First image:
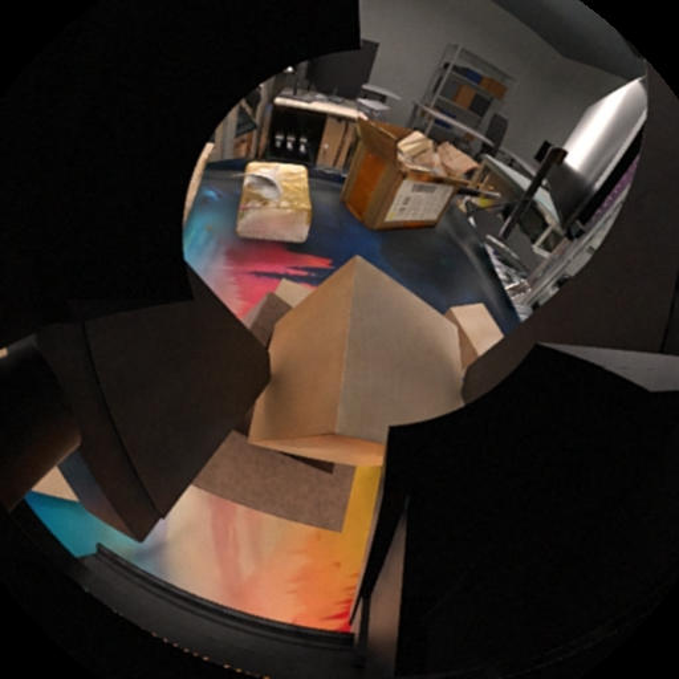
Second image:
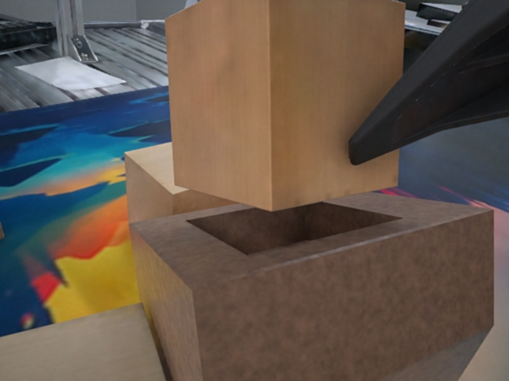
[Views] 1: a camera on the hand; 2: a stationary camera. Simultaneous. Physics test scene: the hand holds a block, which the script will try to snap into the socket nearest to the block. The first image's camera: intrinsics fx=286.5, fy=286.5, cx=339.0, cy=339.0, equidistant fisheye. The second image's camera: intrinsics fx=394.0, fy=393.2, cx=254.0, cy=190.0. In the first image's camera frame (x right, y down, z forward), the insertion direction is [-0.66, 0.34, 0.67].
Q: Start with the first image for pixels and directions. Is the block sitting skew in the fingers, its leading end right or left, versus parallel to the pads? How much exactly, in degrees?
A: 40° left

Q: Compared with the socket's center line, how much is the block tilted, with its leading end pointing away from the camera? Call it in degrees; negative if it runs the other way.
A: 4

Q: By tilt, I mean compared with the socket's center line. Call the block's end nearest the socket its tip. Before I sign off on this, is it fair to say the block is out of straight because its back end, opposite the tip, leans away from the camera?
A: No

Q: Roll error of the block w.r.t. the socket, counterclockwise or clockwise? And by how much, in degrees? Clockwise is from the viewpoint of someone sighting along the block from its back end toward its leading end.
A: 10° counterclockwise

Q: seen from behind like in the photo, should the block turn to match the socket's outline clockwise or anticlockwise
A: clockwise

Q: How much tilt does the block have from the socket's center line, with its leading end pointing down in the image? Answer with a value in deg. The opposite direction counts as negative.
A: 0

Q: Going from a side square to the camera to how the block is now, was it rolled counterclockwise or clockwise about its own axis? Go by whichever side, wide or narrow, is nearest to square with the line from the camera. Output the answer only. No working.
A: Clockwise
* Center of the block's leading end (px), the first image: (317, 398)
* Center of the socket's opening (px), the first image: (302, 402)
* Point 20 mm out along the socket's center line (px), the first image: (327, 394)
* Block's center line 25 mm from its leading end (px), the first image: (350, 387)
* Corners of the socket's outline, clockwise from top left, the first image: (274, 327), (354, 382), (332, 474), (230, 428)
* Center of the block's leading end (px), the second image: (281, 186)
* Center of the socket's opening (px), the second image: (283, 219)
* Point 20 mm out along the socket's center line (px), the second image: (279, 165)
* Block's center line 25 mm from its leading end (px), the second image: (280, 115)
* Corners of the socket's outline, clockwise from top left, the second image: (184, 220), (304, 198), (404, 218), (248, 256)
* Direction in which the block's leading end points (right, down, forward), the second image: [0.02, 0.98, 0.18]
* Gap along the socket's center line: 0.0124 m
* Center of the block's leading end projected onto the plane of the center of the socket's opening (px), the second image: (283, 219)
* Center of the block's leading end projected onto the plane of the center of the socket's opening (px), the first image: (302, 402)
